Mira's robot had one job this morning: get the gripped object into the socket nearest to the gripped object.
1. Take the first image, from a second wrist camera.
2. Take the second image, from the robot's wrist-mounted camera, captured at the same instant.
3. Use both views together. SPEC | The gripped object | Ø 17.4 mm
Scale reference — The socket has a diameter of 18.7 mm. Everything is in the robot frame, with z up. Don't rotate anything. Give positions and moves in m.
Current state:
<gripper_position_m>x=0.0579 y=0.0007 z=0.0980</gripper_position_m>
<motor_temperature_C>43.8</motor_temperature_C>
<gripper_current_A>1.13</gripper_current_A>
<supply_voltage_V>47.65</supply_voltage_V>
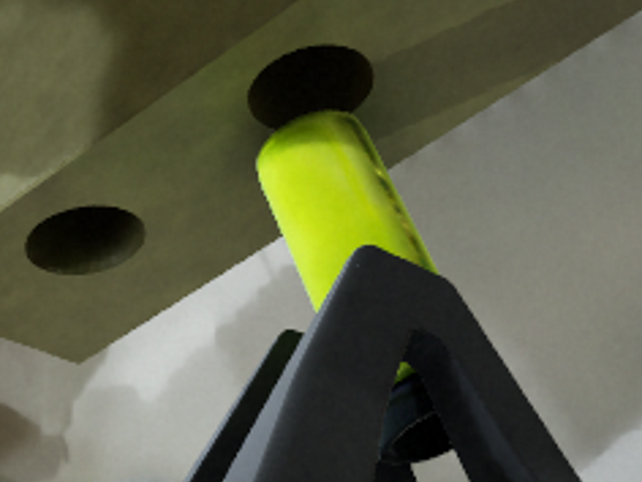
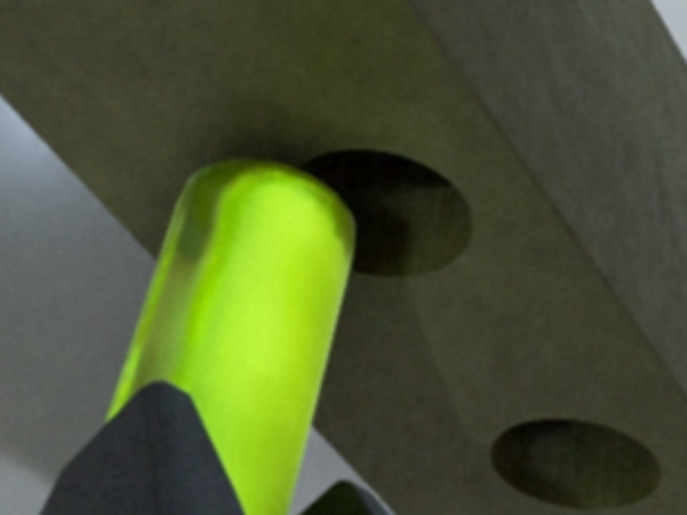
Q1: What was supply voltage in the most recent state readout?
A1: 47.65 V
